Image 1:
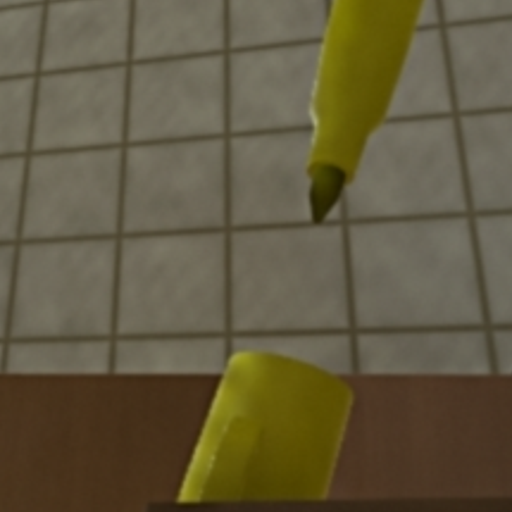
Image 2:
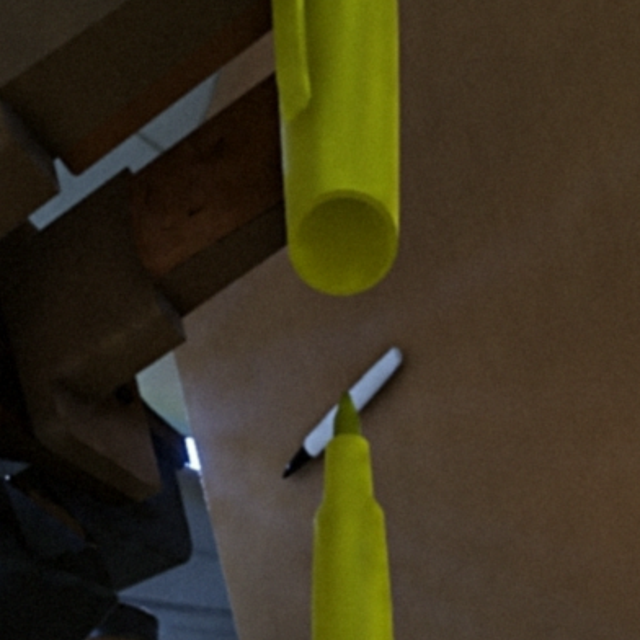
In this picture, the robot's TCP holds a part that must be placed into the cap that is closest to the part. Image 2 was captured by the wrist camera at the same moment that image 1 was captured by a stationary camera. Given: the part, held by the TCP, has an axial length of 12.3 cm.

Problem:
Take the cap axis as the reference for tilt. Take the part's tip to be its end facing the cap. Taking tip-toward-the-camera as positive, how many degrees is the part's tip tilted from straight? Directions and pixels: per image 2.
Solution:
-3 degrees

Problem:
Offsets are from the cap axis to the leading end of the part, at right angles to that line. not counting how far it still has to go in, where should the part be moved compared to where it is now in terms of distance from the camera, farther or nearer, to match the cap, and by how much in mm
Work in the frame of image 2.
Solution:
farther, 3.2 mm

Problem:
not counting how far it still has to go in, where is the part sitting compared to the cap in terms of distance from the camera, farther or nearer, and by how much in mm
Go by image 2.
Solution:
nearer, 3.2 mm
